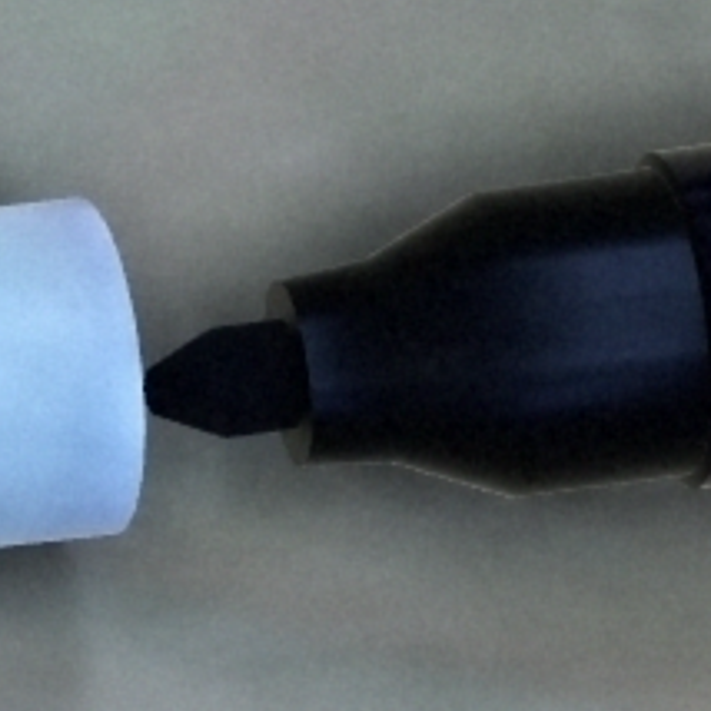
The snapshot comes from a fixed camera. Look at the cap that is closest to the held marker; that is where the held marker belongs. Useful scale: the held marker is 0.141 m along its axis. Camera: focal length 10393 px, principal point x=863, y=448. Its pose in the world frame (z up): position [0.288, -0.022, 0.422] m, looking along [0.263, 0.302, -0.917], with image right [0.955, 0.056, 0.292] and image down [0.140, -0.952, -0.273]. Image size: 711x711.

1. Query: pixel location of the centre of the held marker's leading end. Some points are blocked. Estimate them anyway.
x=141, y=393
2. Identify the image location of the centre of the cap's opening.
x=96, y=366
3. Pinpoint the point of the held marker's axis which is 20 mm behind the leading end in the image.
x=594, y=331
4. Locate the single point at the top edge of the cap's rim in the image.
x=77, y=201
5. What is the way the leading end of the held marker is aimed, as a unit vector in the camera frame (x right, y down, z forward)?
[-0.95, 0.13, -0.27]
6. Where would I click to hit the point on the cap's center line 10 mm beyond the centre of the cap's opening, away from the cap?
x=320, y=340
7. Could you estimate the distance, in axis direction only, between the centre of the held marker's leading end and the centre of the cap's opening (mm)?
1.4 mm
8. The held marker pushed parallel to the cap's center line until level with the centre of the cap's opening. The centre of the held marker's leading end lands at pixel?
x=111, y=397
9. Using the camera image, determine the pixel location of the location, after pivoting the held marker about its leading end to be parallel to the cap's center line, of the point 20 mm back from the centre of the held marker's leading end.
x=588, y=343
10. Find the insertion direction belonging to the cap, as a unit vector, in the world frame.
[-0.97, -0.26, 0.00]
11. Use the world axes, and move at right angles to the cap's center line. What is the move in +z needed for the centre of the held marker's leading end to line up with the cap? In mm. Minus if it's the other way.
-1.4
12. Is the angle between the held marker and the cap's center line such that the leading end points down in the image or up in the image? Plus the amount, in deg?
down, 1.4°
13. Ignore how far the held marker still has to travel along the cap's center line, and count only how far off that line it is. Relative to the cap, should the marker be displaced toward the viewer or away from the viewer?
Away from the viewer
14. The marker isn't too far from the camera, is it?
No, it isn't.
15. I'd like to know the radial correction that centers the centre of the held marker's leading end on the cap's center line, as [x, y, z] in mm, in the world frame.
[-0.5, 1.7, -1.4]
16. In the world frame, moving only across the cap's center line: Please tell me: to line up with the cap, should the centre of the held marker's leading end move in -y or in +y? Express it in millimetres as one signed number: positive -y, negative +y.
-1.7
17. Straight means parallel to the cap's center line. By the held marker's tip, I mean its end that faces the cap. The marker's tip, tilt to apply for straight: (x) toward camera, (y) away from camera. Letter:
x
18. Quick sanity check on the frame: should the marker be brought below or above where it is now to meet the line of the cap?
Above
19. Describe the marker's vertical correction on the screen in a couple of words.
Move it up
